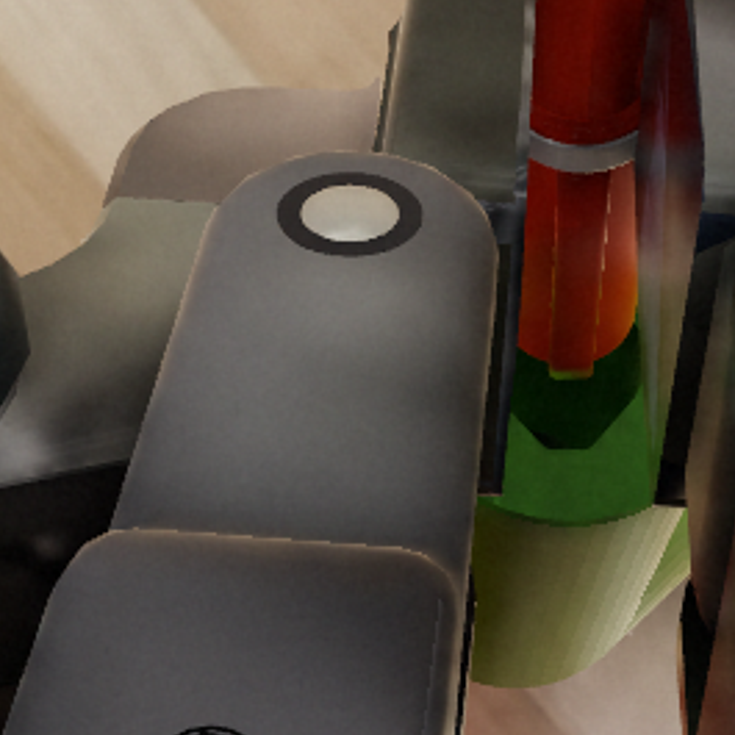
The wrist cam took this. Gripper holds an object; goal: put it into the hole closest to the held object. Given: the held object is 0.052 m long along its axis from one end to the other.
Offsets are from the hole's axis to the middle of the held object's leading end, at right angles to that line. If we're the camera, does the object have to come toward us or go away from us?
toward us

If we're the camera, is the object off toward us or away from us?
away from us

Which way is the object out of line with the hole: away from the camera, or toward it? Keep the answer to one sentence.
It is out of line away from the camera.

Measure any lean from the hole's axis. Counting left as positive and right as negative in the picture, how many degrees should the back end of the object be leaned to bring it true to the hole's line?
-5°

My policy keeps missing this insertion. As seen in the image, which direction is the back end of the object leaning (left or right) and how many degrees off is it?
Left, 5 degrees

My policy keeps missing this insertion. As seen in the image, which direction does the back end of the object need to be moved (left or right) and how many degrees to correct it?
Right, 5 degrees
